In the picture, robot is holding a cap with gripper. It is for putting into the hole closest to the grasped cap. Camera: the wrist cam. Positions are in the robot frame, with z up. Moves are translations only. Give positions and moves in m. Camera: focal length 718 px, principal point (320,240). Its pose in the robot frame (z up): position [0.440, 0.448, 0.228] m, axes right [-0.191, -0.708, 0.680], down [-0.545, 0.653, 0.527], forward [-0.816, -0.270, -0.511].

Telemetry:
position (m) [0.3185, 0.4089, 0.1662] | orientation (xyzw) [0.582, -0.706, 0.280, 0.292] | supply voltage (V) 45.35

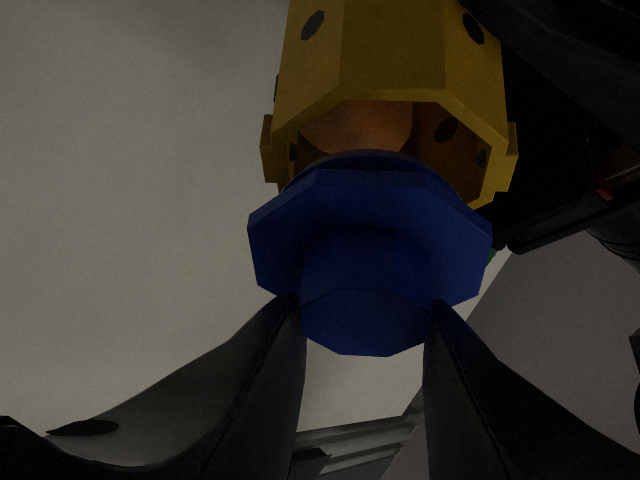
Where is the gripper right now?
[0.3185, 0.4089, 0.1662]

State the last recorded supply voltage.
45.35 V

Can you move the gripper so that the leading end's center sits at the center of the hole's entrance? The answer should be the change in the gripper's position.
[0.0070, -0.0055, 0.0004]
